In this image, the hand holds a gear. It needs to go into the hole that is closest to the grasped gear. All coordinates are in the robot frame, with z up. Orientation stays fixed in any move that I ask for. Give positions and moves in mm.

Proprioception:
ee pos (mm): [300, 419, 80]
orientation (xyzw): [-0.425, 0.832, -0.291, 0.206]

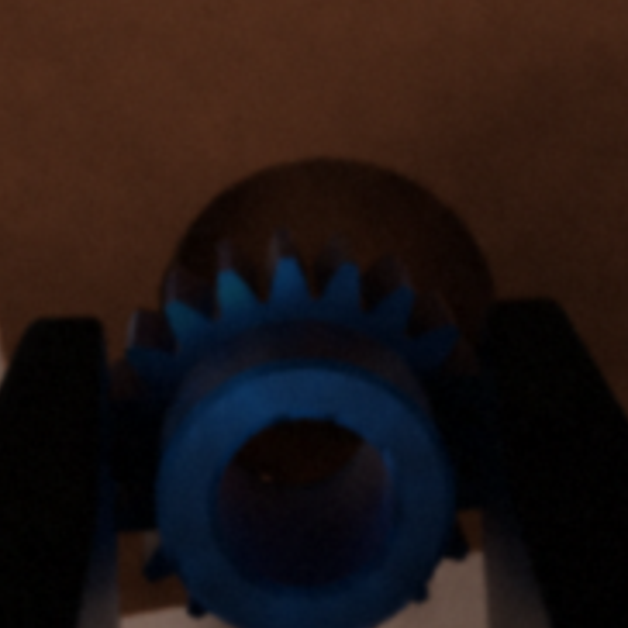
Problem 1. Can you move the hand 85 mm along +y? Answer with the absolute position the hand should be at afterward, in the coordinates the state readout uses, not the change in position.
[300, 504, 80]
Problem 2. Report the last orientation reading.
[-0.425, 0.832, -0.291, 0.206]
